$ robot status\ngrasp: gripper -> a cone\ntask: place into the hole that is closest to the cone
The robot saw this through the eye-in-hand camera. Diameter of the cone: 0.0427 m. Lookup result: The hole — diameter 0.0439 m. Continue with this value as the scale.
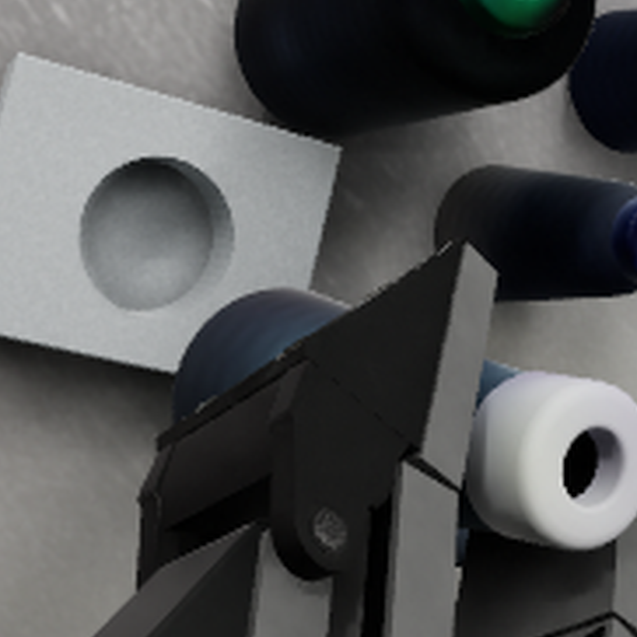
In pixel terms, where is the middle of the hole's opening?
[157, 236]
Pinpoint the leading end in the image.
[278, 403]
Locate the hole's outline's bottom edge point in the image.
[158, 317]
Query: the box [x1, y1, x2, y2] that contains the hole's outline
[78, 156, 234, 317]
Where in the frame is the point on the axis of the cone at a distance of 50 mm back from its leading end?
[414, 432]
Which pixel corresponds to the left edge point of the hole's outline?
[78, 237]
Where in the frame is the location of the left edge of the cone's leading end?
[169, 411]
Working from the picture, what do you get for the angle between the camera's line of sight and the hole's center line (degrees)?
14.1°
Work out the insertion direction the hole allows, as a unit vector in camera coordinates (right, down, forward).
[-0.44, -0.03, 0.90]
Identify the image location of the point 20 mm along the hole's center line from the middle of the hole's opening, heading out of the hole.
[176, 238]
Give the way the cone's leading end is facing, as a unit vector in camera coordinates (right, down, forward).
[-0.48, 0.04, 0.87]
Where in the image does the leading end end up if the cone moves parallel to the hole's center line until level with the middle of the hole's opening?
[147, 341]
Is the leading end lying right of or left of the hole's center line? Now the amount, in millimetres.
Left, 3.2 mm
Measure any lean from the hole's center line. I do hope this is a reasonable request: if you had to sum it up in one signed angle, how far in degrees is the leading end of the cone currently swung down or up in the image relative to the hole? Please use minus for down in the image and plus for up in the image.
-4.2°
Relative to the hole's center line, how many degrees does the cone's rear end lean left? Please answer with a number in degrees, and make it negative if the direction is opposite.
-2.9
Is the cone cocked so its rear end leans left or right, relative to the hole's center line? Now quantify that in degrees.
Right, 2.9°
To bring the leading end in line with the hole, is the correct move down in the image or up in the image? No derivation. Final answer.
Up
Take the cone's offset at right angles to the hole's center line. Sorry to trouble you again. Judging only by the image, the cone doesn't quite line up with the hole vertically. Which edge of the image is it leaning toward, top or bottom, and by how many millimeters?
Bottom, 28.3 mm
